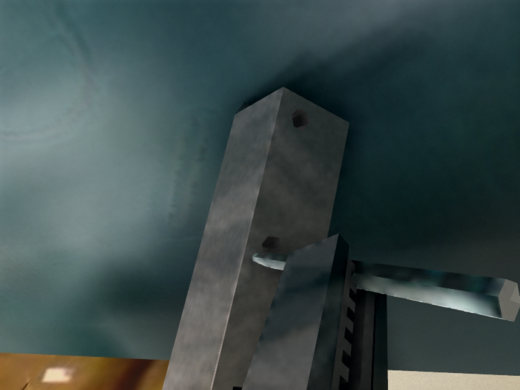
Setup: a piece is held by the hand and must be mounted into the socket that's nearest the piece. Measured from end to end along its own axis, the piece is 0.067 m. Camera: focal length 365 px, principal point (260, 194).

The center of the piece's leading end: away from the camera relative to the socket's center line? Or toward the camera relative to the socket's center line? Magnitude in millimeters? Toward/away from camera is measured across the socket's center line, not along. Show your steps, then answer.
Leading end at (255, 257), socket at (271, 246)
Gap along the axis ≈ 1.6 mm
Pushed straight in, it lands at (252, 257)
Its miss has a component of 17.6 px toward the camera
Scale that way ≈ 2.89 px/mm
Offset = 17.6 / 2.89 = 6.1 mm
Final answer: Toward, 6.1 mm
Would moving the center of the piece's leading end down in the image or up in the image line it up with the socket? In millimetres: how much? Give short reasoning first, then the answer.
Leading end at (255, 257), socket at (271, 246)
Gap along the axis ≈ 1.6 mm
Pushed straight in, it lands at (252, 257)
Its miss has a component of 13.0 px down in the image
Scale that way ≈ 3.4 px/mm
Offset = 13.0 / 3.4 = 3.8 mm
Final answer: Up, 3.8 mm
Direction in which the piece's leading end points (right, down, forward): [-0.51, 0.07, 0.86]
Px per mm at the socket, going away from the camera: 2.8
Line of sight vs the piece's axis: 30°
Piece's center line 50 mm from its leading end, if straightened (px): (400, 281)
